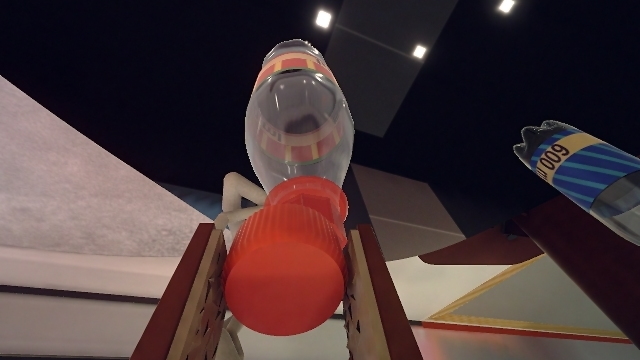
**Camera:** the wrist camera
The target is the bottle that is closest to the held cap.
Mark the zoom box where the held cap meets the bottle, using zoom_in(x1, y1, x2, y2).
zoom_in(180, 110, 390, 320)
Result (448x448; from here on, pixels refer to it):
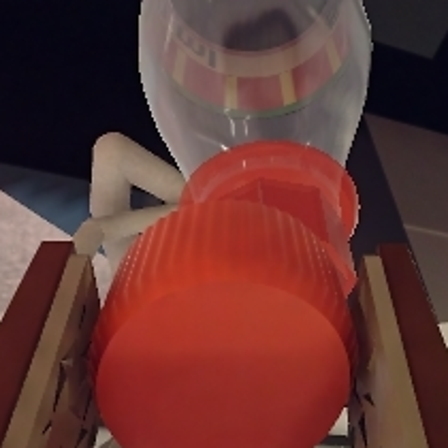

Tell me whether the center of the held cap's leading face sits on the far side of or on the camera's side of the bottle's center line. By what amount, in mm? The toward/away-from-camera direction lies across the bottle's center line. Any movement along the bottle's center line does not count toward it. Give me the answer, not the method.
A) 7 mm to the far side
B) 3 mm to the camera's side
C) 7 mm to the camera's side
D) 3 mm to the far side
C

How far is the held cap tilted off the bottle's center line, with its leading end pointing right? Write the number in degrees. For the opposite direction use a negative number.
-0.6

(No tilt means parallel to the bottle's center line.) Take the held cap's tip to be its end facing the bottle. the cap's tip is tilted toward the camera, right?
no
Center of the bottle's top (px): (275, 291)
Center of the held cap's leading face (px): (227, 301)
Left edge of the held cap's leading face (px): (112, 309)
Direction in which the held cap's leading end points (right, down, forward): [-0.11, -0.33, 0.94]
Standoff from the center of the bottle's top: 7 mm
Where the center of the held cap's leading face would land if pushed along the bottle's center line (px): (228, 263)
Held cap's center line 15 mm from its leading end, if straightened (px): (227, 409)
